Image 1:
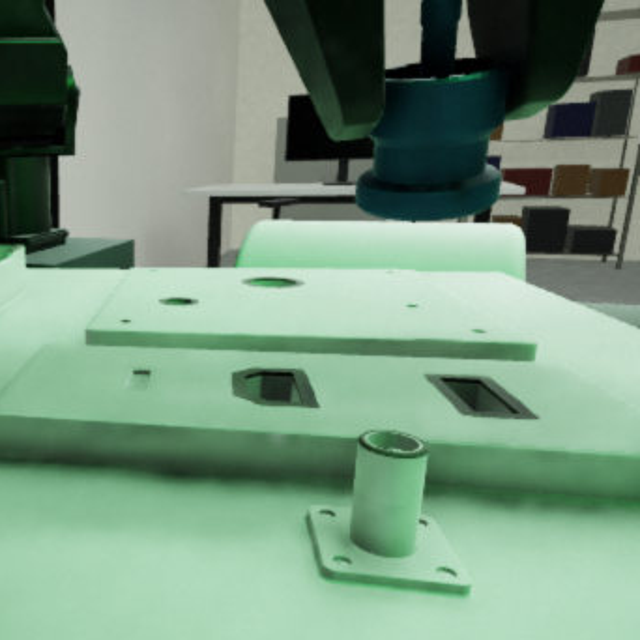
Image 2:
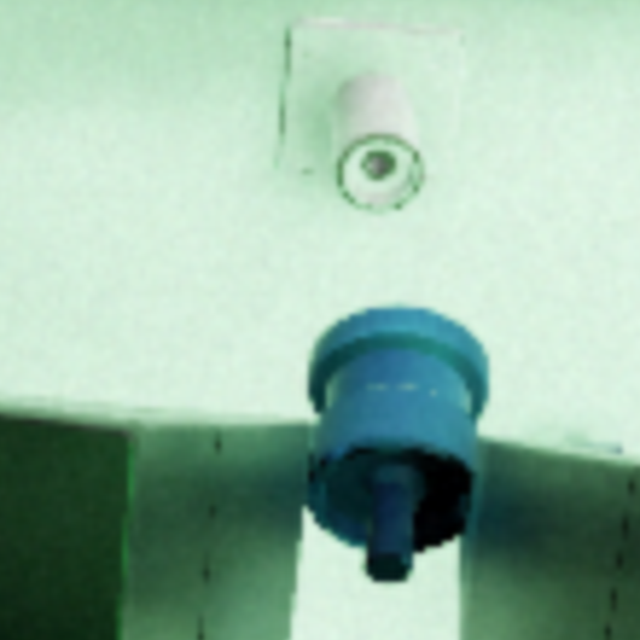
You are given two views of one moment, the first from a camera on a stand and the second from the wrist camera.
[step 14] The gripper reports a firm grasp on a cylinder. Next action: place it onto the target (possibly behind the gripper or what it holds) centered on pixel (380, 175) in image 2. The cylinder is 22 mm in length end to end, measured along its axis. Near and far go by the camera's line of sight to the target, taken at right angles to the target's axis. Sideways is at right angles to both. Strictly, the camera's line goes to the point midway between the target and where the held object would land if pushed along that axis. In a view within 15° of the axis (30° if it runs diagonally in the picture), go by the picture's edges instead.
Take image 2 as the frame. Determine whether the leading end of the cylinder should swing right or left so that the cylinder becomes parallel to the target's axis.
Left
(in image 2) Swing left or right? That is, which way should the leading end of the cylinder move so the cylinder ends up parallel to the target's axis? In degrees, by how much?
7 degrees left
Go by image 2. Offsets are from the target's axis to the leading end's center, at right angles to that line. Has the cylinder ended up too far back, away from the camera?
Yes
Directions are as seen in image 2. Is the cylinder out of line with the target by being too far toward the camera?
No
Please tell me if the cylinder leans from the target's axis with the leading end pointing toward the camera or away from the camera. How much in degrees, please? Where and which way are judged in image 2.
12 degrees toward
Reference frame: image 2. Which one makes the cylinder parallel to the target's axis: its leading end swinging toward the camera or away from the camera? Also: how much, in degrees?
12 degrees away
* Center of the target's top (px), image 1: x=393, y=441
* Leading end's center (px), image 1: x=423, y=202
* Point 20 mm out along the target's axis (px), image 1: x=409, y=294
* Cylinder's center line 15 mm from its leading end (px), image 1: x=436, y=68
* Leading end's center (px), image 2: x=399, y=365
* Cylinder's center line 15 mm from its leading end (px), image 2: x=392, y=501
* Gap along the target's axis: 31.5 mm
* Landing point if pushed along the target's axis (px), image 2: x=376, y=193
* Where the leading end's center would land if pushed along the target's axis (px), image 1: x=395, y=446
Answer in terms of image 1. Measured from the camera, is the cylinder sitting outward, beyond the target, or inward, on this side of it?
Inward
